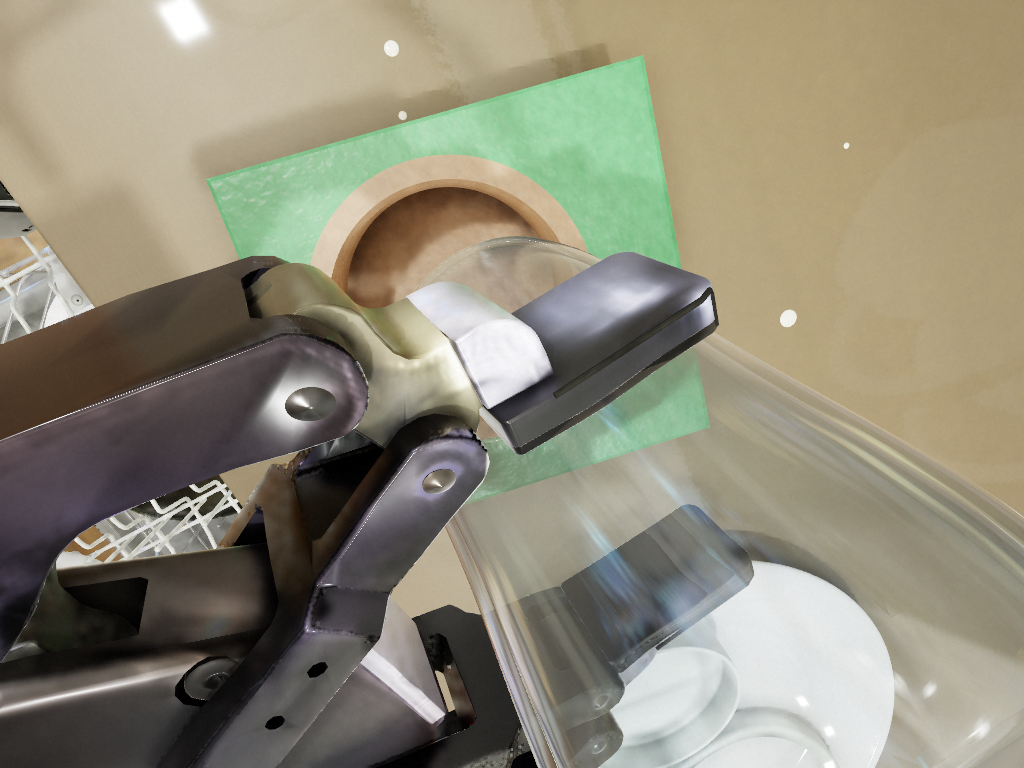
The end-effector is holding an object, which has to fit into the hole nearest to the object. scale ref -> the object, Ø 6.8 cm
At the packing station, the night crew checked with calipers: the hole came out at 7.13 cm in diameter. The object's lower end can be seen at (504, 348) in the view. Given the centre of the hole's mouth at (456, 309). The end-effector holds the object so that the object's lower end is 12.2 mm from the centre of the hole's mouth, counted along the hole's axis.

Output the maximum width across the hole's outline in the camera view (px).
248 px
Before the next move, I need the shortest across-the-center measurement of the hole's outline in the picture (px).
244 px
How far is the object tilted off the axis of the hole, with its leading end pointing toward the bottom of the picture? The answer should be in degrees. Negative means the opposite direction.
-14
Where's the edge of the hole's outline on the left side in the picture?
(329, 311)
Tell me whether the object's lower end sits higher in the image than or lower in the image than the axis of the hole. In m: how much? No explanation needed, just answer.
Lower, 0.009 m
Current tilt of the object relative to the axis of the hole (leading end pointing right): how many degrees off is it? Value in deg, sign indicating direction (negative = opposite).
-15
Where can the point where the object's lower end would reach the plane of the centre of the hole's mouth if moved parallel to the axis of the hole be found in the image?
(499, 339)
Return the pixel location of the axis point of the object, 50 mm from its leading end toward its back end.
(593, 453)
